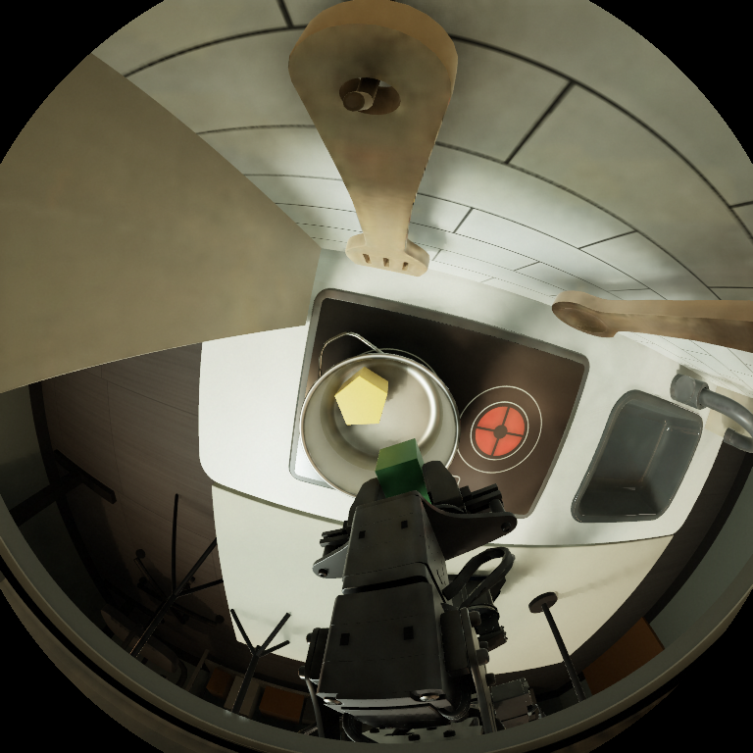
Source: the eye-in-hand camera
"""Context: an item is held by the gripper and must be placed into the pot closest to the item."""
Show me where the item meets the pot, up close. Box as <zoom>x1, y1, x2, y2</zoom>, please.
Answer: <zoom>290, 250, 650, 610</zoom>
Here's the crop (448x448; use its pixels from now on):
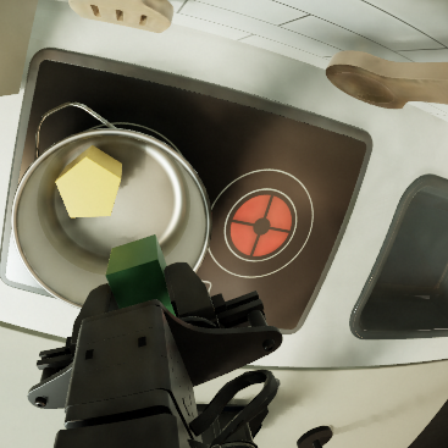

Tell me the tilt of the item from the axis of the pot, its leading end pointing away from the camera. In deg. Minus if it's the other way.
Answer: 5

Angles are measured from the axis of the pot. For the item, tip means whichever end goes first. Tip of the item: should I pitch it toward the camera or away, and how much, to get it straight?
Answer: Toward, 5°

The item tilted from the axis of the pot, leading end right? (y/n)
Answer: Yes

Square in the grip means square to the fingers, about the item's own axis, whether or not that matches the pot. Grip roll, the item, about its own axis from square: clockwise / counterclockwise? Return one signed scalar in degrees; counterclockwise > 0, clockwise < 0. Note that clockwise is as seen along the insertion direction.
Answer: 0

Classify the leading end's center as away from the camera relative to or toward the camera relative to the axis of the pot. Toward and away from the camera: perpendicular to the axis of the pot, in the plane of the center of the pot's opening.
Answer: Away

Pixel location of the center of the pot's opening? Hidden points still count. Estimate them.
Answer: (110, 231)

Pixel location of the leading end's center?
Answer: (144, 270)

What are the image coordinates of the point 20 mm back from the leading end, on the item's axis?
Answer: (144, 286)

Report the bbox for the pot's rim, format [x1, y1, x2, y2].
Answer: [16, 134, 207, 310]

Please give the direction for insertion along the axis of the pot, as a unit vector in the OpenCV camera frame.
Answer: [0.05, -0.21, 0.98]

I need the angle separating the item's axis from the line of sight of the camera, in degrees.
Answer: 25

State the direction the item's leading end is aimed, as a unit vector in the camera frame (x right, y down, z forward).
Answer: [0.09, -0.13, 0.99]

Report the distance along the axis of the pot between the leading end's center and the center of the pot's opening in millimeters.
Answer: 13 mm

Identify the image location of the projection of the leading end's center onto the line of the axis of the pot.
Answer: (109, 240)

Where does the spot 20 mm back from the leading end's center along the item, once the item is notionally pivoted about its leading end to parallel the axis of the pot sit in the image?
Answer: (146, 289)

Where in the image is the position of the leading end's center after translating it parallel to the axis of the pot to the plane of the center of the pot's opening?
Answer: (143, 260)

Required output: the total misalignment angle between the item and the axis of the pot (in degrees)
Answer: 5
